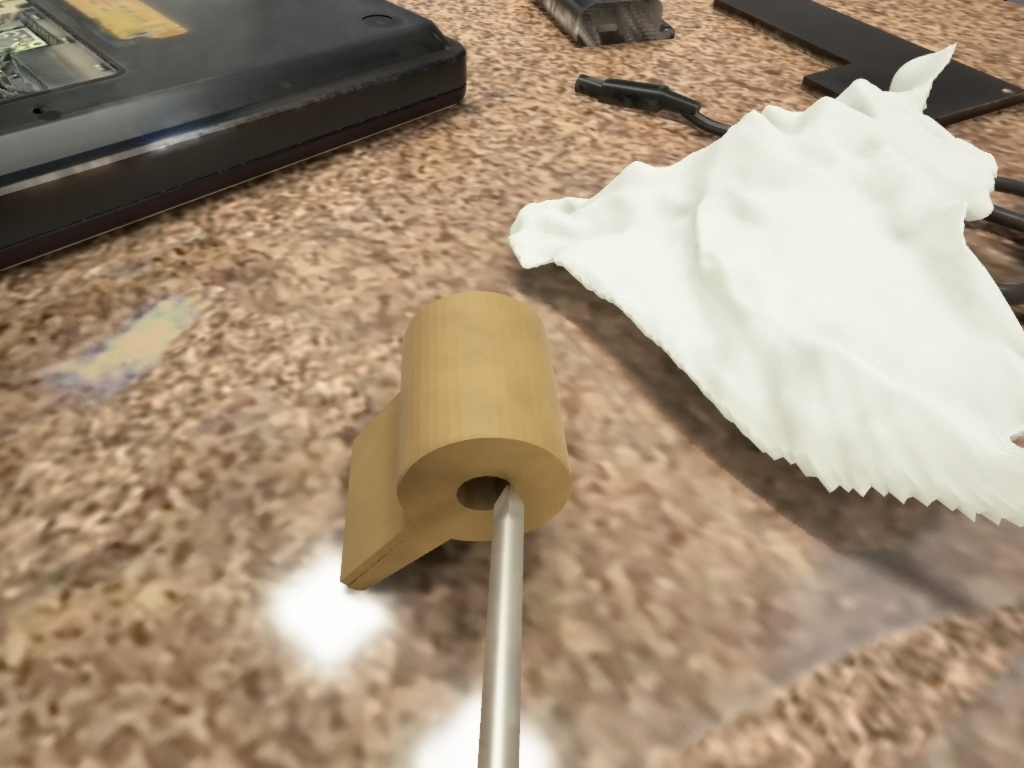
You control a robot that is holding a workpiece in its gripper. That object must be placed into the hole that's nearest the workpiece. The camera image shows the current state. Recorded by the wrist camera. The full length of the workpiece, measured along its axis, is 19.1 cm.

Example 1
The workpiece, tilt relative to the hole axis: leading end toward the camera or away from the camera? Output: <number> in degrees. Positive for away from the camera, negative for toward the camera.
8.8
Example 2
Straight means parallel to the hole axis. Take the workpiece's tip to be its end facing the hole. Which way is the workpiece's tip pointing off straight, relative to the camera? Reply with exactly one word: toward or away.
away
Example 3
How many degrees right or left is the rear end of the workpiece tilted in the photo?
5.7° left.
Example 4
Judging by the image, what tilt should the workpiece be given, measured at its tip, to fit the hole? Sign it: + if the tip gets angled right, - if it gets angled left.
-5.7°
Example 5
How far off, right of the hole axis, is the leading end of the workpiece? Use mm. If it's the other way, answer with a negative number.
4.4
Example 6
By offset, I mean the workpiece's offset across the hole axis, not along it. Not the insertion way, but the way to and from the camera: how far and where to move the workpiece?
3.6 mm farther from the camera
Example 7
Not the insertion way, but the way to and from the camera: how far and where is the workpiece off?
3.6 mm too close to the camera
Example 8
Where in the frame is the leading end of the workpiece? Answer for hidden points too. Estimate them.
[509, 486]
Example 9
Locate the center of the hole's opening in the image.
[485, 493]
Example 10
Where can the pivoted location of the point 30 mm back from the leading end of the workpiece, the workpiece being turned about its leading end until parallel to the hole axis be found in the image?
[526, 655]
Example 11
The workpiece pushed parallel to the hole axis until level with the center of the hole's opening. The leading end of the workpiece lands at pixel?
[509, 479]
